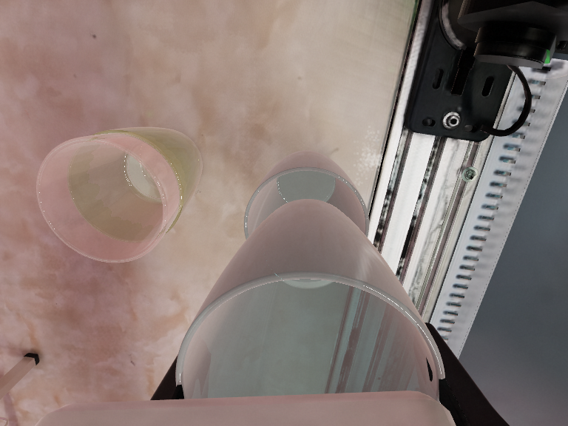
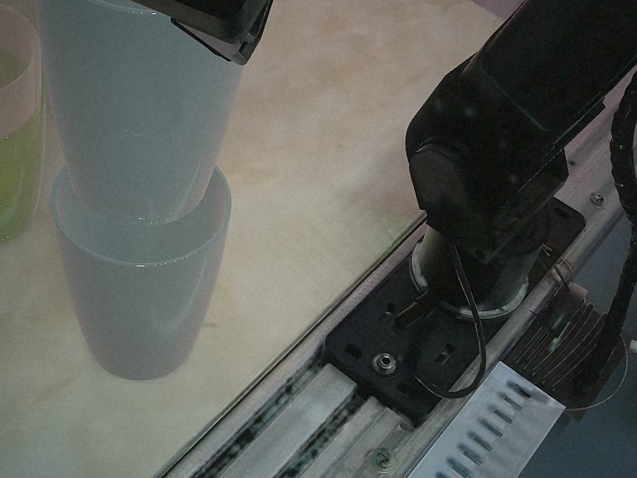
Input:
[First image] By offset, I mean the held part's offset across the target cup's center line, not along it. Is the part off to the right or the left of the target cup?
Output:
It's off to the right.

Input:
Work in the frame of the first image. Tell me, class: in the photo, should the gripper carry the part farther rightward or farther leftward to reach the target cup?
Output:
It should carry it farther leftward.

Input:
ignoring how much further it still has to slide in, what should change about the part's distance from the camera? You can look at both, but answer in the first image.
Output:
make it closer

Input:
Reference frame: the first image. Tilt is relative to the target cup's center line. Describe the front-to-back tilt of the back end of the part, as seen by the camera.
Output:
Leaning toward the camera

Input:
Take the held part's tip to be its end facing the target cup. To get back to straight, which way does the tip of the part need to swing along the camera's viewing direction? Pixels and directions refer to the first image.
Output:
Toward the camera
